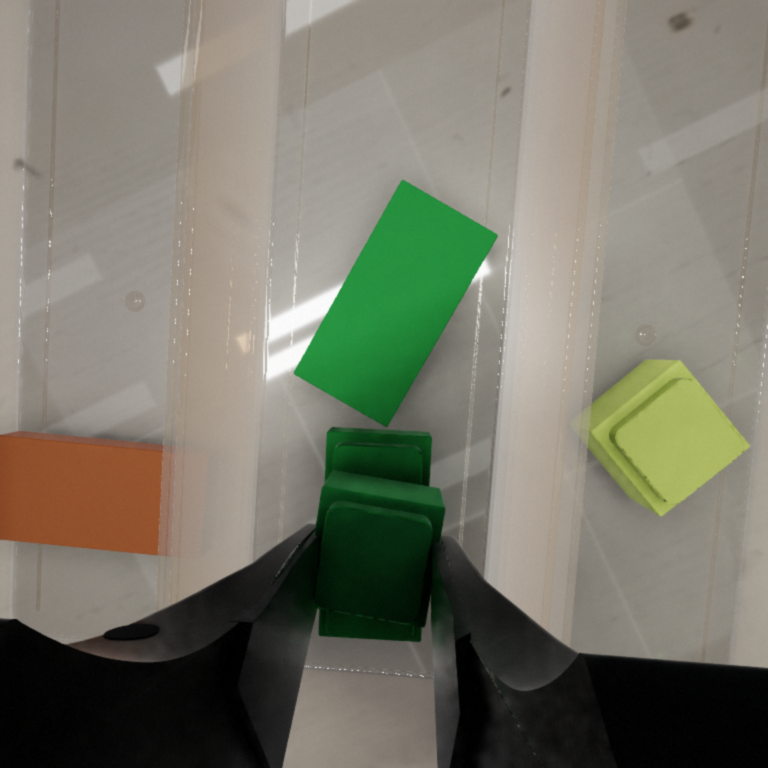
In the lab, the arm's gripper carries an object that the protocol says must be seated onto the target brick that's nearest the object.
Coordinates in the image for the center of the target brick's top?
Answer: (373, 544)

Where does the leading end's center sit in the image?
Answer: (377, 531)

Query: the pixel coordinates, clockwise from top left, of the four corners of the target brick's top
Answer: (332, 443), (424, 447), (413, 643), (324, 637)

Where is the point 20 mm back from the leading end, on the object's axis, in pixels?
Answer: (373, 559)

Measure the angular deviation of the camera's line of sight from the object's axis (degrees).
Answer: 19.6 degrees

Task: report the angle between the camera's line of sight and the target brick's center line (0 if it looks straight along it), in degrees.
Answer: 20.9 degrees

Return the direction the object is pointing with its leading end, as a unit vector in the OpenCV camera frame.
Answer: [0.04, -0.06, 1.00]

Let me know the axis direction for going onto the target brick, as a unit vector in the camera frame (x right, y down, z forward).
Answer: [0.02, -0.06, 1.00]

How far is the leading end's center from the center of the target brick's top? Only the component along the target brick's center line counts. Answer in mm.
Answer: 1.3 mm

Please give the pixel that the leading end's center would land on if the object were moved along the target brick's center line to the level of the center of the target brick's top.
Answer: (377, 530)

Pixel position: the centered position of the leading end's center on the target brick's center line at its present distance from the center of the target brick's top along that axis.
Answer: (373, 545)

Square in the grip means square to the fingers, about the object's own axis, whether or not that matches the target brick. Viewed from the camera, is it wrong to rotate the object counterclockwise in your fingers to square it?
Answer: No

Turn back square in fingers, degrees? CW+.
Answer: -7.2°

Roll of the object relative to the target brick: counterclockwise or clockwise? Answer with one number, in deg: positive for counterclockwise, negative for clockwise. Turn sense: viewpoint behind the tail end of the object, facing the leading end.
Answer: -6.5

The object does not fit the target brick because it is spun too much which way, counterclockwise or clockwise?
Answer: clockwise

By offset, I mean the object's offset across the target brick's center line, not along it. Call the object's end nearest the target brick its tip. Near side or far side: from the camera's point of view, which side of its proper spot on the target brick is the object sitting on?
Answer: Near side

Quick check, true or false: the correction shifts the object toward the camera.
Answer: False
